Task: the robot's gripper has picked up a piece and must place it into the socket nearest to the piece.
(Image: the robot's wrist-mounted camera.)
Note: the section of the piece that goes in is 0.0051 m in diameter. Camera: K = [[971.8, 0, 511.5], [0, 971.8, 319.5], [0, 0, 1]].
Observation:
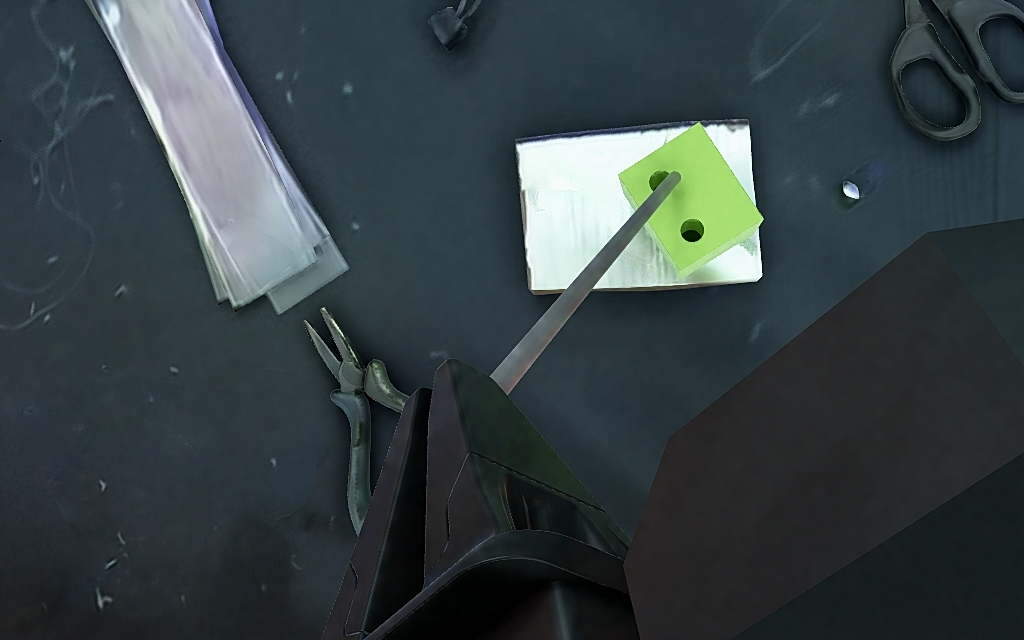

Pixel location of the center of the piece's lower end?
(674, 177)
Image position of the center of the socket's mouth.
(661, 182)
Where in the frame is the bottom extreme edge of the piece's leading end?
(675, 184)
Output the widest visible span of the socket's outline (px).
24 px
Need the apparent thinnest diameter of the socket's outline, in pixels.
24 px
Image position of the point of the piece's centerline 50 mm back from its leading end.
(649, 207)
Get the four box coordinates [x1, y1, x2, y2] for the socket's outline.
[649, 170, 673, 194]
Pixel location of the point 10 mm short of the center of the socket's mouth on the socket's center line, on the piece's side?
(660, 177)
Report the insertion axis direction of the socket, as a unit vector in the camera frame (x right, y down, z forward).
[0.16, 0.04, 0.99]
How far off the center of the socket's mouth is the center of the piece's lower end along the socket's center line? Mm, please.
Can't tell exactly from nearly end-on: roughly 0 to 29 mm. A look from the side would help.
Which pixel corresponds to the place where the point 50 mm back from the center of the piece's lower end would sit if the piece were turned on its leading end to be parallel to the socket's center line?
(675, 149)
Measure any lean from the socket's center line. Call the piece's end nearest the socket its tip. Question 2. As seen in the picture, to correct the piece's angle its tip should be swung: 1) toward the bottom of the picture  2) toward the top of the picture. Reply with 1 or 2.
1
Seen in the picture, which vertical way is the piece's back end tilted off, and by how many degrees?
Down, 21.6°
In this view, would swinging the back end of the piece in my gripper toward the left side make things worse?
Yes
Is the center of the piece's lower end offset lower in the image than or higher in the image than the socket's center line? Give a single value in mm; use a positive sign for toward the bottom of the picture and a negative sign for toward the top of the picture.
-1.1
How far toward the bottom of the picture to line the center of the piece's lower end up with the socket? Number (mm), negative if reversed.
+1.1
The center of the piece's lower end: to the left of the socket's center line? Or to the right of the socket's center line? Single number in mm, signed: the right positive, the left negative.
+5.2
